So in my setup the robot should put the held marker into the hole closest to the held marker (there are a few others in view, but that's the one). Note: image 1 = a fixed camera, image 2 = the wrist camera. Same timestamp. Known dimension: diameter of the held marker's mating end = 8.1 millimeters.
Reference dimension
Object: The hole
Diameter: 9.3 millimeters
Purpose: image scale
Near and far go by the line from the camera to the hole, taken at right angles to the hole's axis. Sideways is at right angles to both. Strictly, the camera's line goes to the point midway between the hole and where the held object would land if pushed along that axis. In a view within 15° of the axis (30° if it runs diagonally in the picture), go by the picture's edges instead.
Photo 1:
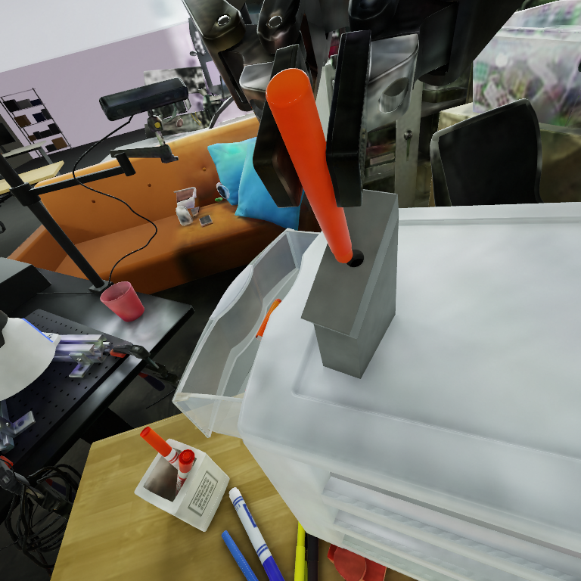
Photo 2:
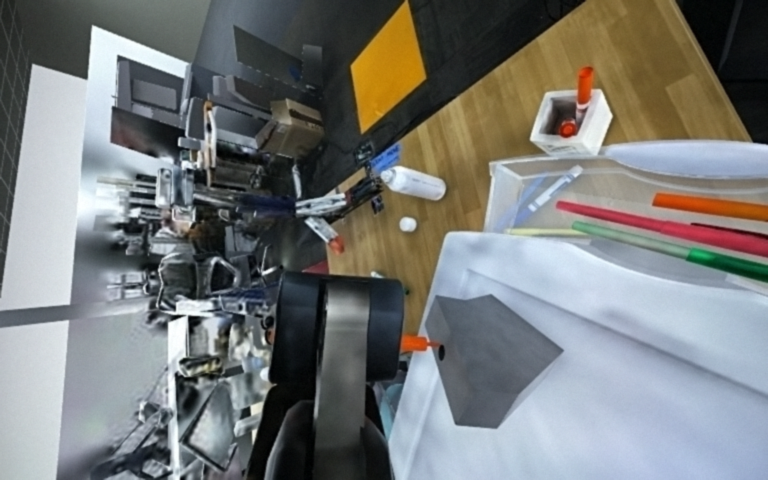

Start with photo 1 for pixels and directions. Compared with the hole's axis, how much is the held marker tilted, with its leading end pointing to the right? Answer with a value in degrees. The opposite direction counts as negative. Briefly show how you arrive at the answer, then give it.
Leading end at [346, 261]
50 mm back along its center line: [329, 212]
If it were straight, that would be at [318, 214]
The difference has a component of 11.0 px to the right
At about 3.05 px/mm, that's 11.0 / 3.05 = 3.6 mm
Its back end leans asin(3.6 / 50) = 4° that way, so its leading end points to the left
So: -4
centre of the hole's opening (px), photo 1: [354, 258]
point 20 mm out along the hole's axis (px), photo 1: [346, 243]
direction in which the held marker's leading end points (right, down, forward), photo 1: [0.29, 0.23, 0.93]
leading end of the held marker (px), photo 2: [439, 344]
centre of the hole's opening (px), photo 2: [441, 352]
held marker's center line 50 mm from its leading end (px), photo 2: [358, 340]
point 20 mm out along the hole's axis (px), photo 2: [410, 348]
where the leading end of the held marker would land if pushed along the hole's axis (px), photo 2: [441, 345]
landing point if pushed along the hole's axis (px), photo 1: [346, 262]
